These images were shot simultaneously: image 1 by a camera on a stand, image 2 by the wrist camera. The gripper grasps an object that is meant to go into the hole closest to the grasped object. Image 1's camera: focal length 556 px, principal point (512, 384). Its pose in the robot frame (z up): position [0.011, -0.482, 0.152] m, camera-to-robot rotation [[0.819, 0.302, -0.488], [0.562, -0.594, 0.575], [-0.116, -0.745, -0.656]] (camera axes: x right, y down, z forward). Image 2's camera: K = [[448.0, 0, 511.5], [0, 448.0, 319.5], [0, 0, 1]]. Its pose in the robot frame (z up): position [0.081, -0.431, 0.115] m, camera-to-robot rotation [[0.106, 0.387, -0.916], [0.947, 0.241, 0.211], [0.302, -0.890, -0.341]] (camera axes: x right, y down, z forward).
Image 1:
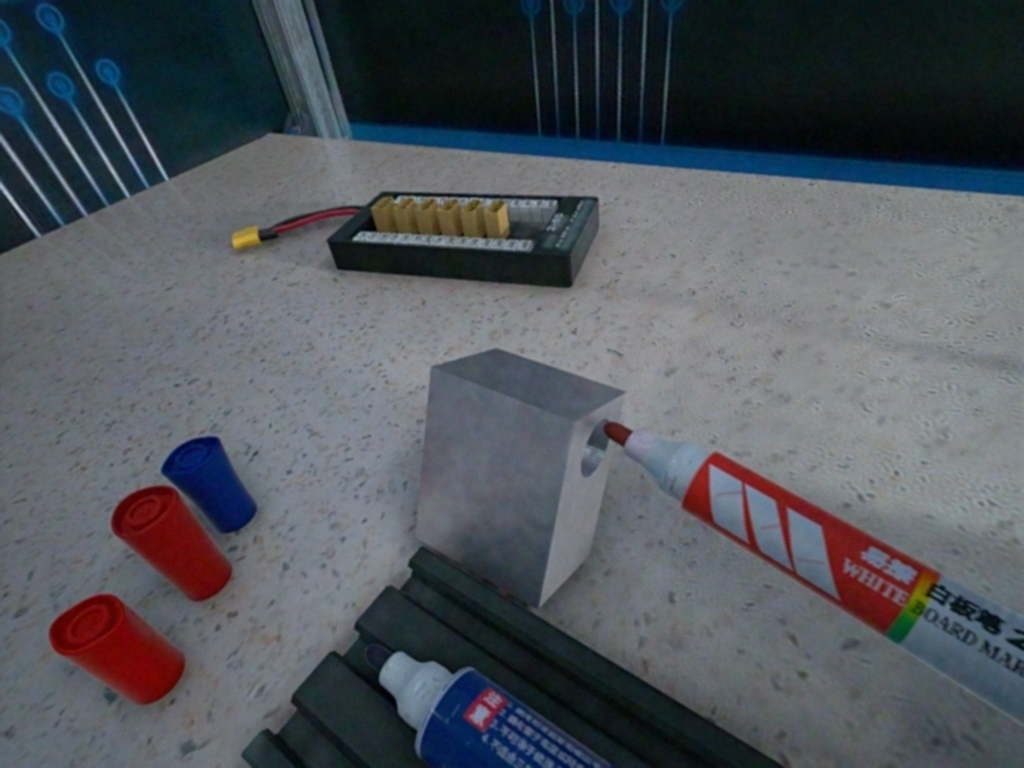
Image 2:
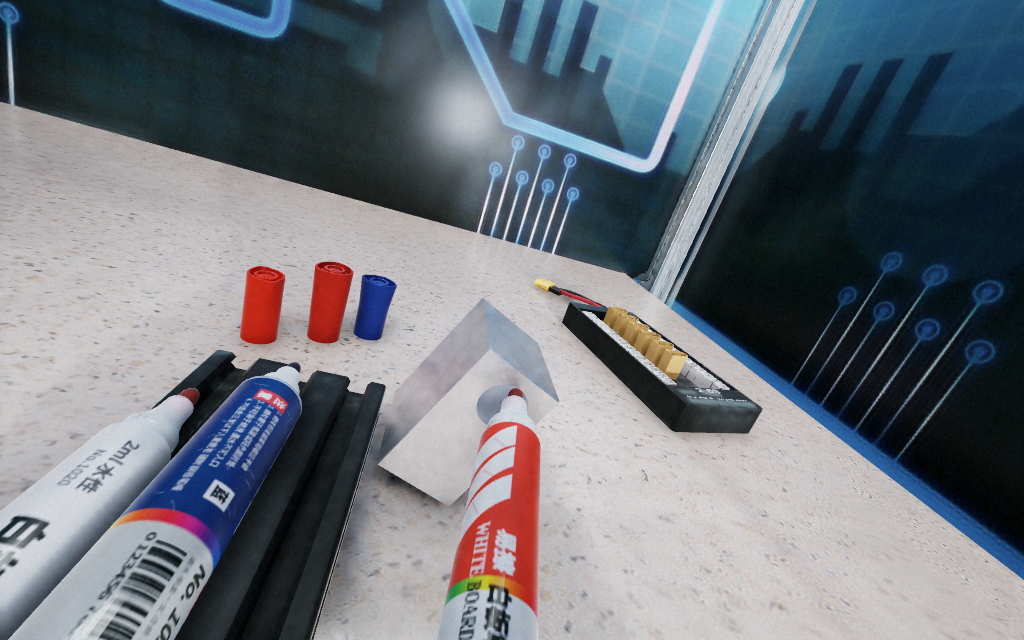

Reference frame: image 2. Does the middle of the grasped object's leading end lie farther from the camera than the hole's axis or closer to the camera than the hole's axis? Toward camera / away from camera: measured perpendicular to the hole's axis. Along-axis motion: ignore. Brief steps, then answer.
Image 2: leading end at (516, 390), hole at (502, 407)
Image 1: leading end at (604, 425), hole at (596, 448)
Let g be the gap along the axis, d the offset away from image 2's camera, and s the offset to the right in image 2
s ≈ 5.0 mm
In image 2 it looks -4.2 mm out along the axis: 0.56 g + 0.83 d - 0.03 s = -4.2
In image 1 it looks -0.2 mm out along the axis: 0.95 g + 0.32 d + 0.06 s = -0.2
Solving: g = 1.4 mm, d = -5.9 mm
Answer: closer
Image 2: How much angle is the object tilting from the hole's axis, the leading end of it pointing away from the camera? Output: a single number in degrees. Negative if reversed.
+2
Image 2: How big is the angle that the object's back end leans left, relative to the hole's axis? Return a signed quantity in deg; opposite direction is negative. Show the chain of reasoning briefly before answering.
Leading end at (516, 390)
50 mm back along its center line: (501, 523)
If it were straight, that would be at (544, 523)
The difference has a component of 43.0 px left
At about 5.02 px/mm, that's 43.0 / 5.02 = 8.6 mm
Its back end leans asin(8.6 / 50) = 10° that way, so its leading end points right
Answer: +10
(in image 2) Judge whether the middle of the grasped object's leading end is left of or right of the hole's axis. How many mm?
right, 5.0 mm
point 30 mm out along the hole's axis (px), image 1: (712, 494)
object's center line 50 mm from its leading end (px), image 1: (806, 543)
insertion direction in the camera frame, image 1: [-0.82, -0.30, 0.49]
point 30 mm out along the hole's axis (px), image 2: (513, 475)
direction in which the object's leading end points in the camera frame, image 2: [0.07, -0.38, 0.92]
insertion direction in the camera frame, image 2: [-0.11, -0.39, 0.92]
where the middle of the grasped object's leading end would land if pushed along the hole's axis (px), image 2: (515, 388)
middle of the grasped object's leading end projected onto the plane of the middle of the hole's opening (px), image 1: (599, 423)
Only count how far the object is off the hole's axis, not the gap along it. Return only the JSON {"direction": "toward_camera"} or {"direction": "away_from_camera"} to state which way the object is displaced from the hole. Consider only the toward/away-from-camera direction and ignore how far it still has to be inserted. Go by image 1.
{"direction": "toward_camera"}
